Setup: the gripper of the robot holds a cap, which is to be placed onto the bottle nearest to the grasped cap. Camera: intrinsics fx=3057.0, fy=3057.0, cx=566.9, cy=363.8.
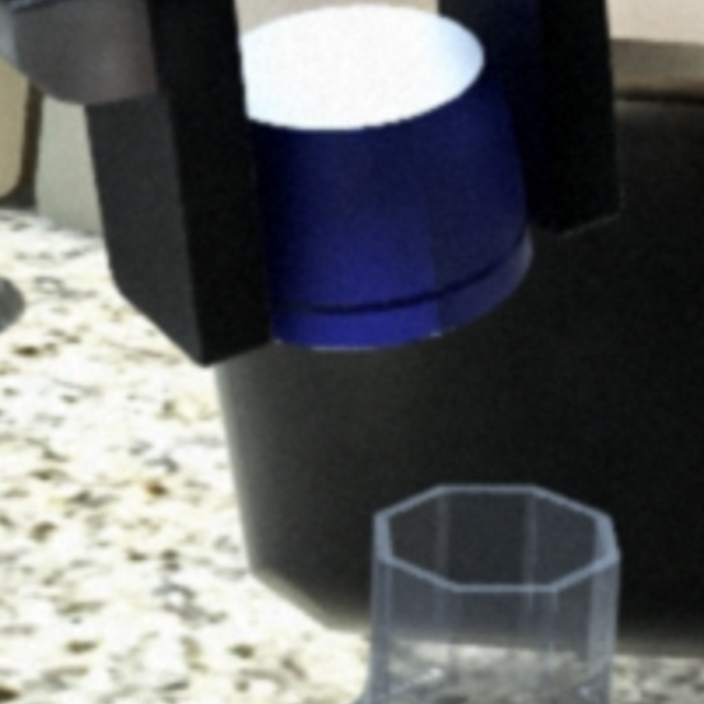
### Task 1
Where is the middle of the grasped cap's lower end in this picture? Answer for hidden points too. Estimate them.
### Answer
(366, 269)

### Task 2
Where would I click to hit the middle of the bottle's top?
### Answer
(495, 536)

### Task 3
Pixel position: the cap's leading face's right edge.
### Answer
(534, 261)

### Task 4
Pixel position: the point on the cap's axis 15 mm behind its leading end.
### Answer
(353, 128)

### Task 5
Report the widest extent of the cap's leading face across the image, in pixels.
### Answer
332

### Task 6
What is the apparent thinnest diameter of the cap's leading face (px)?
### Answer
166

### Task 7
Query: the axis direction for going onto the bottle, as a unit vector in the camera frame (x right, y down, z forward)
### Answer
[-0.05, 0.92, 0.38]

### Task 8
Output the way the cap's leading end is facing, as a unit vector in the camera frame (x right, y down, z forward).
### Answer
[0.04, 0.85, 0.53]

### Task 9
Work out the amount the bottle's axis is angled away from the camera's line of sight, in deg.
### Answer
64.1

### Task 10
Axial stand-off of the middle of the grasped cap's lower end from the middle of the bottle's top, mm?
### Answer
31.0 mm

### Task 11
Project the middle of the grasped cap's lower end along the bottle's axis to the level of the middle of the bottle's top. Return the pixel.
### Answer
(358, 562)

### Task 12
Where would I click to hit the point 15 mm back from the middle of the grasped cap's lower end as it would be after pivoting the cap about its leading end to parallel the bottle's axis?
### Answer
(370, 118)

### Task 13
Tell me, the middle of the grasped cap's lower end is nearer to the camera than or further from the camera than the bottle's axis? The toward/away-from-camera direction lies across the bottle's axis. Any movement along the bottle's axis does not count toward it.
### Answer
nearer

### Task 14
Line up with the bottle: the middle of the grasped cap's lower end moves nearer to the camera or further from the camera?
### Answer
further

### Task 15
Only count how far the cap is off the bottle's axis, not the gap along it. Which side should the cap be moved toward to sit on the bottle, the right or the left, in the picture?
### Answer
right

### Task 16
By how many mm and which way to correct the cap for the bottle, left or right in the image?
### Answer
13.5 mm right

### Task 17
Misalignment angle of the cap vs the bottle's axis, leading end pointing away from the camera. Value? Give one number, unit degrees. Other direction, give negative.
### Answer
9.1

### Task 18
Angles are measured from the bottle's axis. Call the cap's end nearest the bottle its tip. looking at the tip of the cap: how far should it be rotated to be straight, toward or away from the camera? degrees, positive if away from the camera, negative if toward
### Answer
-9.1°
